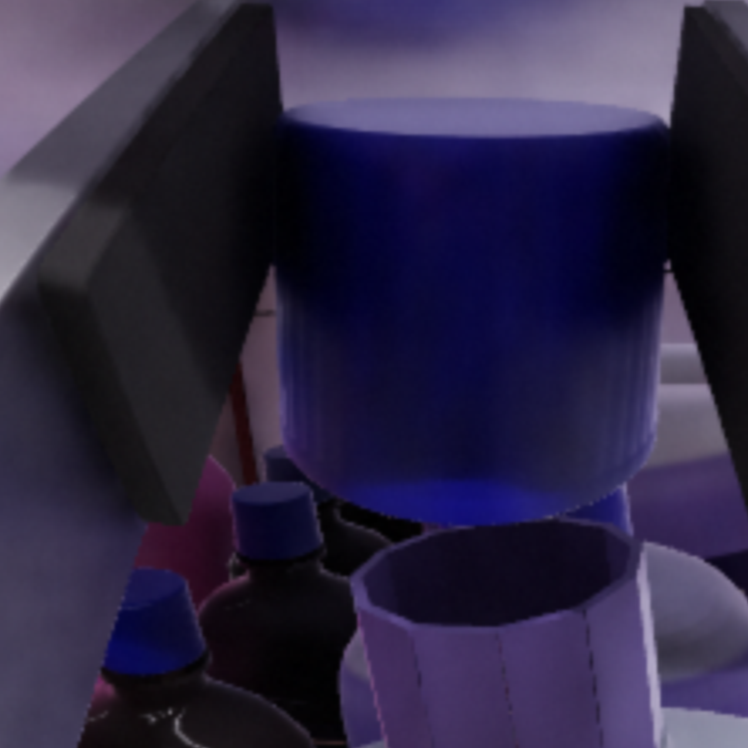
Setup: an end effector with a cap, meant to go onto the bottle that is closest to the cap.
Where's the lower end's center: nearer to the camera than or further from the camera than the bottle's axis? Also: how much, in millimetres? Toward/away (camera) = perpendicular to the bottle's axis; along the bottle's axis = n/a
Nearer, 3.2 mm
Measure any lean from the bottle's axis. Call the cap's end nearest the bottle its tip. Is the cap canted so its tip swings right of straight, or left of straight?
Left
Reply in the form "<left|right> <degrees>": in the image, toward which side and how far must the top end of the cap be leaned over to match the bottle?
left 7
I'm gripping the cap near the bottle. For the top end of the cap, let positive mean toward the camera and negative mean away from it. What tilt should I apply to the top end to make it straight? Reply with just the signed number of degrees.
-16
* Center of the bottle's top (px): [495, 567]
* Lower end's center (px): [468, 420]
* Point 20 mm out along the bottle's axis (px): [471, 405]
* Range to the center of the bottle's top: 9.4 cm
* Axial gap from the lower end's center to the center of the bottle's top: 19.0 mm
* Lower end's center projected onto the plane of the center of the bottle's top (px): [491, 578]
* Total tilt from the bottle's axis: 18°
